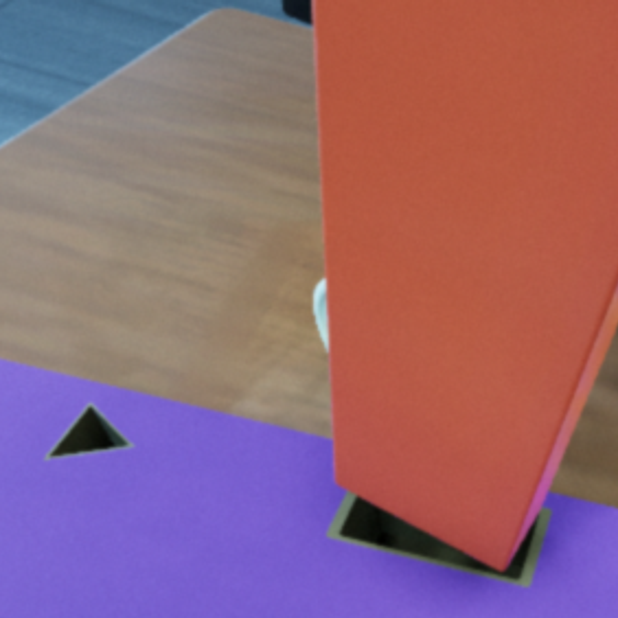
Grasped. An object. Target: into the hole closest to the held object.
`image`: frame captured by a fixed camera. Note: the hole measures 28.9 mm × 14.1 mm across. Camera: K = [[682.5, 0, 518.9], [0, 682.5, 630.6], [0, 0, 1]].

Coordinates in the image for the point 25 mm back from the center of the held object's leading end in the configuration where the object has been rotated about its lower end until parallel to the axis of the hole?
(433, 359)
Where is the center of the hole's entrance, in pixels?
(441, 522)
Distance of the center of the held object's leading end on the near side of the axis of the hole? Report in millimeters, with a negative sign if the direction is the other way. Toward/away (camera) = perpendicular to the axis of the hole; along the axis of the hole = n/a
-0.4
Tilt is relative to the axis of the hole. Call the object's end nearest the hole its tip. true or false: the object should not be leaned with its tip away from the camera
true
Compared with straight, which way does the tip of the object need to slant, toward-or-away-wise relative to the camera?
Toward the camera
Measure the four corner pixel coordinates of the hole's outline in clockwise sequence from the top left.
(369, 469), (540, 510), (519, 580), (337, 535)
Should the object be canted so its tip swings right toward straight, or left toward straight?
Right
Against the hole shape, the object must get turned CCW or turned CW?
CCW
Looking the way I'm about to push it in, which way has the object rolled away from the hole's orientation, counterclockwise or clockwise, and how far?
Clockwise, 11°.
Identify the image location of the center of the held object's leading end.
(439, 497)
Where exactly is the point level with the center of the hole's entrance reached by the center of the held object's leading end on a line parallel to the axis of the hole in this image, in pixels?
(440, 520)
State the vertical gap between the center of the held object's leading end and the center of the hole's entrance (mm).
5.4
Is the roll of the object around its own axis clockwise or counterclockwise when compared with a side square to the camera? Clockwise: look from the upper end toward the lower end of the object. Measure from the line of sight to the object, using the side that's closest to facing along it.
clockwise
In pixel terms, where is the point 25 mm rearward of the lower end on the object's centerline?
(462, 374)
